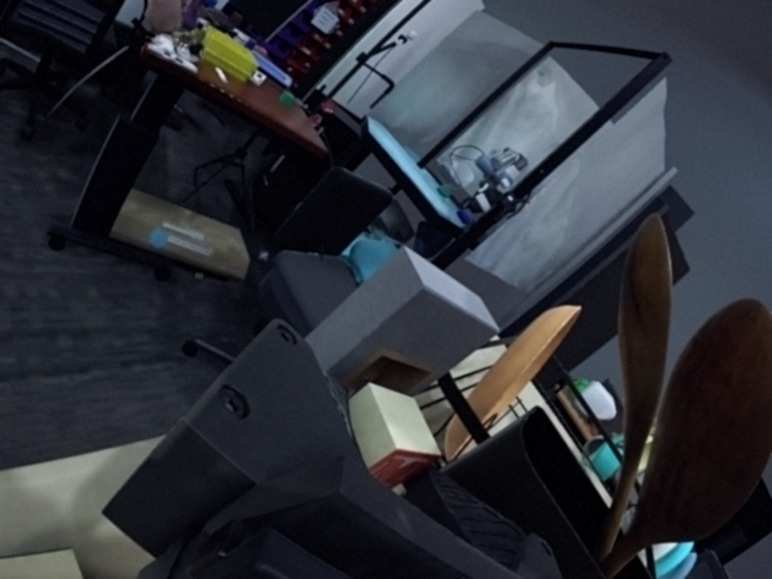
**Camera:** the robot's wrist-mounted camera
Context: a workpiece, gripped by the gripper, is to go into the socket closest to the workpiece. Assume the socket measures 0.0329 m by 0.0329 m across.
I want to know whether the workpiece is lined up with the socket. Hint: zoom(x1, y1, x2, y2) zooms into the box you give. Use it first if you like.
zoom(260, 310, 500, 550)
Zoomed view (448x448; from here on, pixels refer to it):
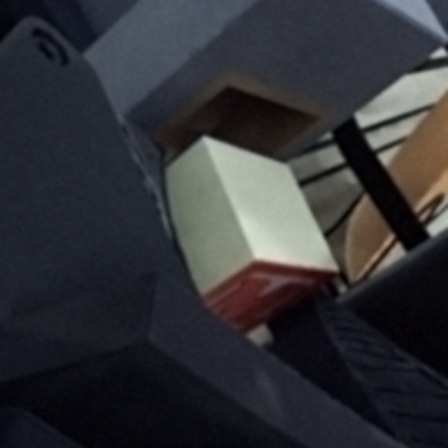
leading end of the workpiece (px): (200, 186)
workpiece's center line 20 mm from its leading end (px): (231, 263)
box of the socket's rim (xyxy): [126, 84, 322, 187]
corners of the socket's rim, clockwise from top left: (126, 166), (228, 84), (322, 117), (225, 187)
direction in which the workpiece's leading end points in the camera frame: [-0.35, -0.63, 0.69]
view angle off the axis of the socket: 61.4 deg
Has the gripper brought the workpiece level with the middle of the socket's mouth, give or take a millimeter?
no
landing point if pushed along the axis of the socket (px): (189, 153)
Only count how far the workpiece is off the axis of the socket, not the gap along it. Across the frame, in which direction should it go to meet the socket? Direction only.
right
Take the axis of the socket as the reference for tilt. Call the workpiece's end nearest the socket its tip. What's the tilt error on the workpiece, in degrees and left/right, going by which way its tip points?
4.0° left
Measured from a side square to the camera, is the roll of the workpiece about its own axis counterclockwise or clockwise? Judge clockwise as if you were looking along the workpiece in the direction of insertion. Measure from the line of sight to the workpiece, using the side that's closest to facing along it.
counterclockwise
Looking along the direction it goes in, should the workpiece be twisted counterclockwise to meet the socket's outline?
Yes.
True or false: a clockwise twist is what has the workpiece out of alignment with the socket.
True
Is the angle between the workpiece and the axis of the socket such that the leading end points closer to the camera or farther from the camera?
farther
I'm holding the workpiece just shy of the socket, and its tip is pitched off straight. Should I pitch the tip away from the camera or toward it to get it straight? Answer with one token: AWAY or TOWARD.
TOWARD
